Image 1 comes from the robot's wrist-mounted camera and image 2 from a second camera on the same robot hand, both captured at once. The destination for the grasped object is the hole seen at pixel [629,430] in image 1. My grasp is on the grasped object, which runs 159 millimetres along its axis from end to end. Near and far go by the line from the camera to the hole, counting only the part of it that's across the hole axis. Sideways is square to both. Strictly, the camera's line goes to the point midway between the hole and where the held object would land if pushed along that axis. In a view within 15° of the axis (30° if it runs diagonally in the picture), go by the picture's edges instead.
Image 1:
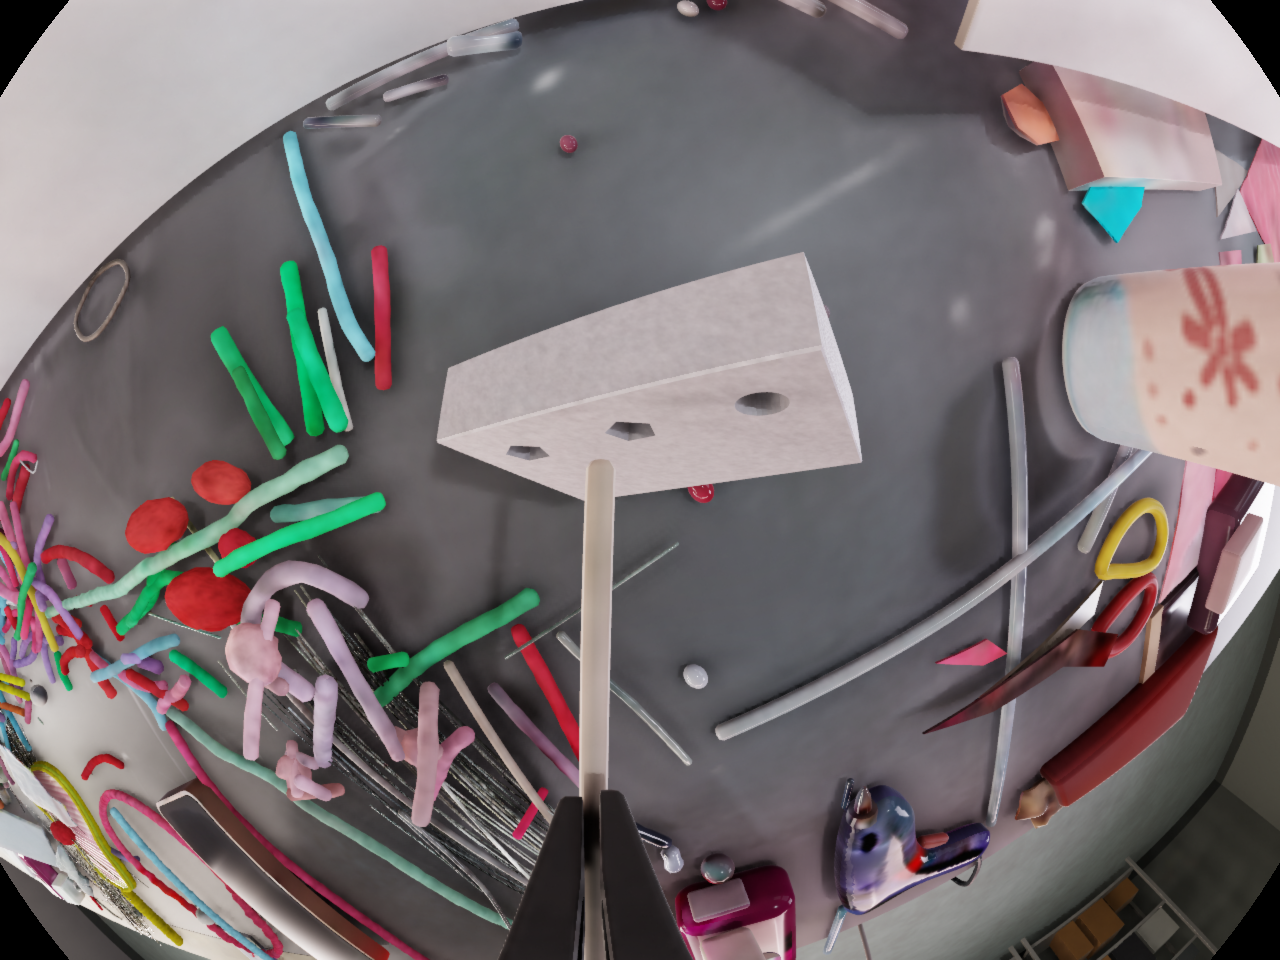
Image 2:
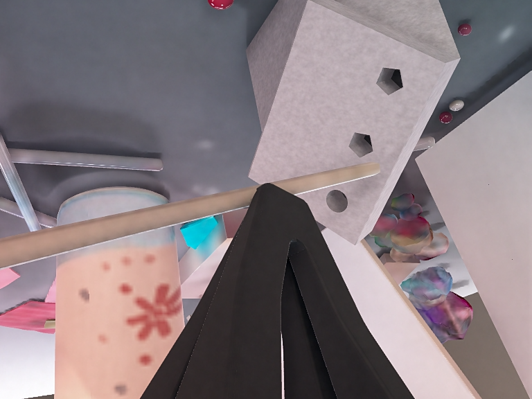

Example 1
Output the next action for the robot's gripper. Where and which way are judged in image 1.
Swing the grasped object's tail end 9.1° toward the viewer, pivoting on its leading end. Move the grasped object 4.7 mm to the right and 9.3 mm away from the viewer. Then push it straight in.

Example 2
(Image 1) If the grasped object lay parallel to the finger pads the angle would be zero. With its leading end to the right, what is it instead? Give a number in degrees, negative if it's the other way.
0.5
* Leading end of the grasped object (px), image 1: [600, 458]
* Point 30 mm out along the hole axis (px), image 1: [627, 601]
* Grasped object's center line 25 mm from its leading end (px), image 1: [595, 620]
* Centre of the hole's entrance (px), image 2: [362, 145]
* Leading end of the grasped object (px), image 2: [376, 168]
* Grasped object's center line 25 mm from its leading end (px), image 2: [338, 177]
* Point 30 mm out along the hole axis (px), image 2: [322, 166]
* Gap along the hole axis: 8.7 mm
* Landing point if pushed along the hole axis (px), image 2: [386, 162]
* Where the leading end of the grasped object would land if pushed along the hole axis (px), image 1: [602, 407]

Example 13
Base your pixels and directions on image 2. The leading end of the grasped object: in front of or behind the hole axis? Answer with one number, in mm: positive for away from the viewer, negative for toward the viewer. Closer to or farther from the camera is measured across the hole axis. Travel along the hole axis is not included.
-4.7

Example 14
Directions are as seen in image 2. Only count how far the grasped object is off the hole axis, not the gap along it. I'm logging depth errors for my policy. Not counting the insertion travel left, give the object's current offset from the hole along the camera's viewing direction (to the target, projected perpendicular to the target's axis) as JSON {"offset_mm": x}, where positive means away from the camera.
{"offset_mm": -4.7}

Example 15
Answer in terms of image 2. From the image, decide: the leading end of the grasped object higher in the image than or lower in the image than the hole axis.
Lower

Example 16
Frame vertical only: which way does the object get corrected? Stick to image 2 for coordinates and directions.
Toward the top
